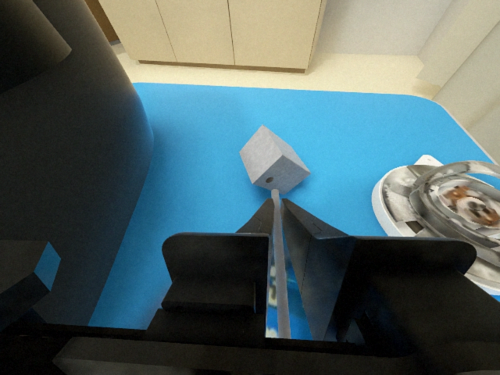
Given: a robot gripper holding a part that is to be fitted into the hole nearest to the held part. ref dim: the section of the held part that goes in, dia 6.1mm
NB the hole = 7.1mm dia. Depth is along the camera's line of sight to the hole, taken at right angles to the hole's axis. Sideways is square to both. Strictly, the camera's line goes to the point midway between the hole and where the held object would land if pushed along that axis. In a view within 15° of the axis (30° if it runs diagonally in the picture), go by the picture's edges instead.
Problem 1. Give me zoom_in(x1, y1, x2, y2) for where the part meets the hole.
zoom_in(240, 160, 340, 260)
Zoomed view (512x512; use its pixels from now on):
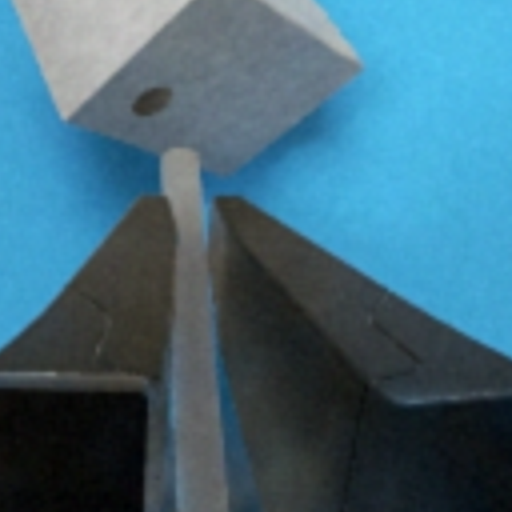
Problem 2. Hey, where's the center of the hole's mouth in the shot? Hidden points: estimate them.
[152, 101]
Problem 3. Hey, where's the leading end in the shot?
[179, 156]
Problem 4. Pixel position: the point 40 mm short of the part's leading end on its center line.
[197, 412]
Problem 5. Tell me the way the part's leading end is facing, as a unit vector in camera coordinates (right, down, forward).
[0.03, -0.82, 0.57]
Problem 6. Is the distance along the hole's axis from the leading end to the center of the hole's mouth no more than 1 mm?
No
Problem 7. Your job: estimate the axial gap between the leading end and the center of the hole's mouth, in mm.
9 mm
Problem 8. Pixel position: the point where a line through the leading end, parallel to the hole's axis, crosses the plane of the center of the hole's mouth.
[158, 115]
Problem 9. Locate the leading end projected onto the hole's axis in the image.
[174, 143]
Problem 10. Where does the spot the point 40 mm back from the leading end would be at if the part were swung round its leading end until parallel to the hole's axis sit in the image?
[301, 394]
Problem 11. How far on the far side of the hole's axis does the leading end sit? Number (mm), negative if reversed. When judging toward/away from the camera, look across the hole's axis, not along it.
+4
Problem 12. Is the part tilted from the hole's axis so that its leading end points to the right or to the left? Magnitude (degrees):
Right, 19 deg
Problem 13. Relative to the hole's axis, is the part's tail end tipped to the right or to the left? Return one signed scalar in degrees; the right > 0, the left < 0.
-19
